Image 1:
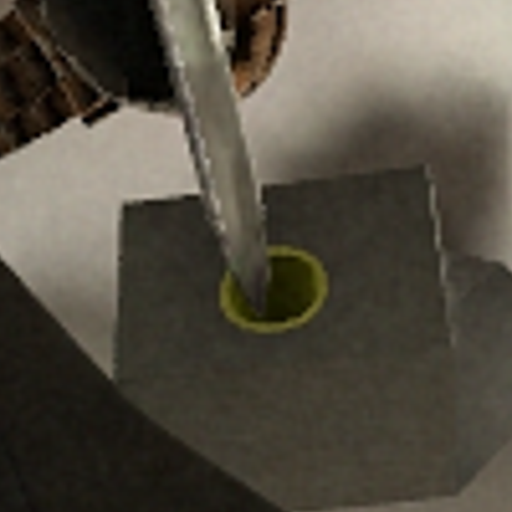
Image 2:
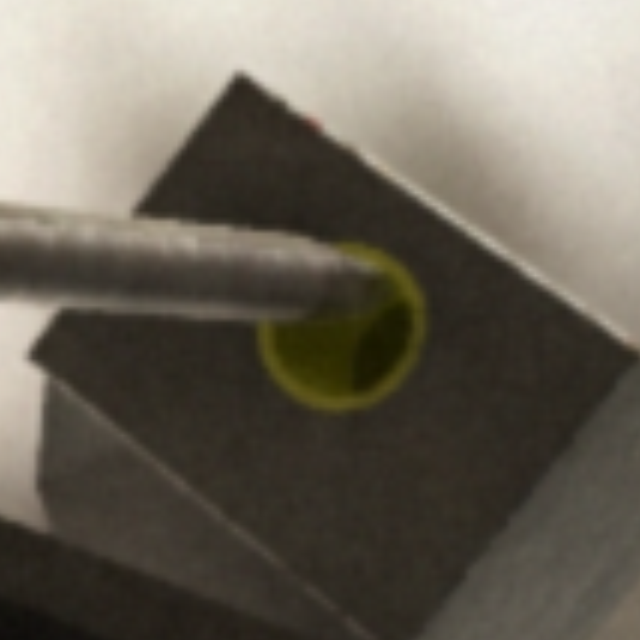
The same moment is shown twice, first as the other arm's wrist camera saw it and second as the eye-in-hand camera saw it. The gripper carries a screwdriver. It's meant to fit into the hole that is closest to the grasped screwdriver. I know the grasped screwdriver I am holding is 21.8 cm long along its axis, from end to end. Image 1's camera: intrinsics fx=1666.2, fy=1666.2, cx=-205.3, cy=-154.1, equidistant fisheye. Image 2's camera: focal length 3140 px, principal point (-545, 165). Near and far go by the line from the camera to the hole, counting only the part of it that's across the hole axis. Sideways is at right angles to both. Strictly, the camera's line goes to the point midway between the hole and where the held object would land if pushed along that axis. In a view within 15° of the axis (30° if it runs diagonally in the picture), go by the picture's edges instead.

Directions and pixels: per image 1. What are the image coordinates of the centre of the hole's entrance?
(273, 288)

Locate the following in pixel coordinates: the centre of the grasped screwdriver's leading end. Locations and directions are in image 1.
(260, 315)

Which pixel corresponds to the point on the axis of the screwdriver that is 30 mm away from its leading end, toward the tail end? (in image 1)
(201, 75)

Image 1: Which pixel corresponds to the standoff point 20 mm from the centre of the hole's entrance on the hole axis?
(251, 155)

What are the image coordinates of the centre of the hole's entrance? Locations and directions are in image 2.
(341, 326)

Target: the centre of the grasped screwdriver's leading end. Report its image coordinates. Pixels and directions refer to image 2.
(390, 288)

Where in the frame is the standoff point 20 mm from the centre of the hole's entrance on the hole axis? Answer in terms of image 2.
(220, 261)

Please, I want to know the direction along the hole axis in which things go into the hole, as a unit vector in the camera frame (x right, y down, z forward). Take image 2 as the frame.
[0.59, 0.24, 0.77]

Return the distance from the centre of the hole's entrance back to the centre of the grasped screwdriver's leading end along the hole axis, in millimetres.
0.7 mm

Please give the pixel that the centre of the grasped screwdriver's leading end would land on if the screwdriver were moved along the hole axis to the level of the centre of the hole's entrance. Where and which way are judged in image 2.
(393, 291)

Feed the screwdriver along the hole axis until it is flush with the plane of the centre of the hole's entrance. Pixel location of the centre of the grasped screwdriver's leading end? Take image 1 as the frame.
(260, 319)

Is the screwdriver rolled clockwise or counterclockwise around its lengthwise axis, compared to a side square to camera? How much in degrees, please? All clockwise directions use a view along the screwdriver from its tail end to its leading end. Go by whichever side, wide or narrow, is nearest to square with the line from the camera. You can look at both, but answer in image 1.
Unclear from this view: somewhere between 7 degrees clockwise and 24 degrees counterclockwise. A closer look or another angle would help.

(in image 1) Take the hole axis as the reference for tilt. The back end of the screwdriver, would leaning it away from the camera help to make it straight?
No

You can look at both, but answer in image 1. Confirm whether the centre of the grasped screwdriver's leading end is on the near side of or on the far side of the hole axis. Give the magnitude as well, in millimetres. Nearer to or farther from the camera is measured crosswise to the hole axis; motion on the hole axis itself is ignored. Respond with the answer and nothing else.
Near side, 3.8 mm

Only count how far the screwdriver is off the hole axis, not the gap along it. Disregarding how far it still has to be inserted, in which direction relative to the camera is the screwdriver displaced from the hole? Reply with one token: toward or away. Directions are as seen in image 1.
toward

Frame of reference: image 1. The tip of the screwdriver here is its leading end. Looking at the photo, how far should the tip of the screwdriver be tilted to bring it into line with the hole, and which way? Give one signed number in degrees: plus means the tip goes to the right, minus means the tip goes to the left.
-3°

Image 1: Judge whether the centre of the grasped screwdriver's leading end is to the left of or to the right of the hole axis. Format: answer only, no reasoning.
Left

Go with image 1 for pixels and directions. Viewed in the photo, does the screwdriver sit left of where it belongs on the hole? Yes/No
Yes
